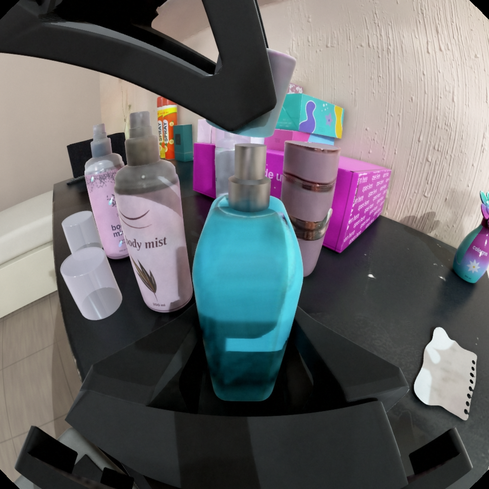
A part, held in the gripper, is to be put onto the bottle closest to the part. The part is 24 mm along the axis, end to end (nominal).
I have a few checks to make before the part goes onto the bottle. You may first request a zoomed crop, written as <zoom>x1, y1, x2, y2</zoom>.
<zoom>180, 70, 280, 170</zoom>
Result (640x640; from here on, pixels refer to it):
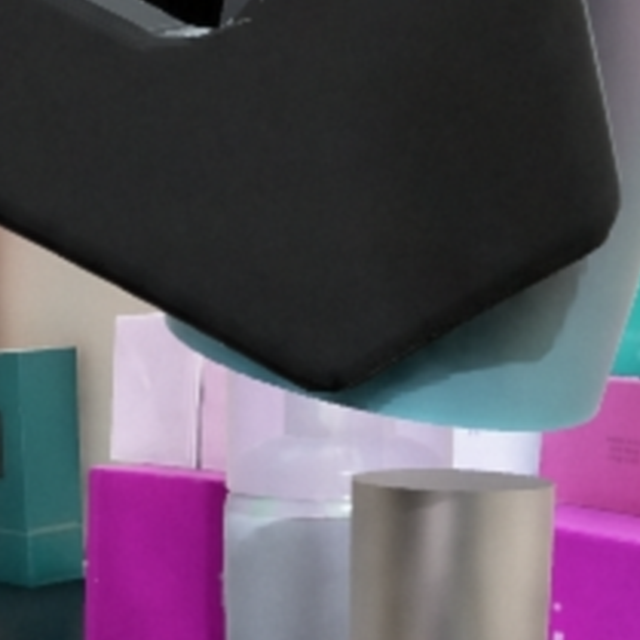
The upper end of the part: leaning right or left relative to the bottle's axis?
Right
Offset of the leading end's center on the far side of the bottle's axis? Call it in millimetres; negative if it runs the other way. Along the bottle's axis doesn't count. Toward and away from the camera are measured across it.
-0.6
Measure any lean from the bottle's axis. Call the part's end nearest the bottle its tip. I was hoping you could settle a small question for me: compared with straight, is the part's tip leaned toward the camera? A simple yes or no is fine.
No
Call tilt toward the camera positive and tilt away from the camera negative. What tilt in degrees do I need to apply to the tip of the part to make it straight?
+14°
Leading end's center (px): x=384, y=347
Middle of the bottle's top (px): x=452, y=478
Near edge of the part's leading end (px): x=364, y=411
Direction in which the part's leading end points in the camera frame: [-0.23, 0.68, 0.70]
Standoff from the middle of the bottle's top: 6.6 mm
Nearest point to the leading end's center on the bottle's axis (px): x=456, y=348
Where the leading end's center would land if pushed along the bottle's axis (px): x=382, y=478
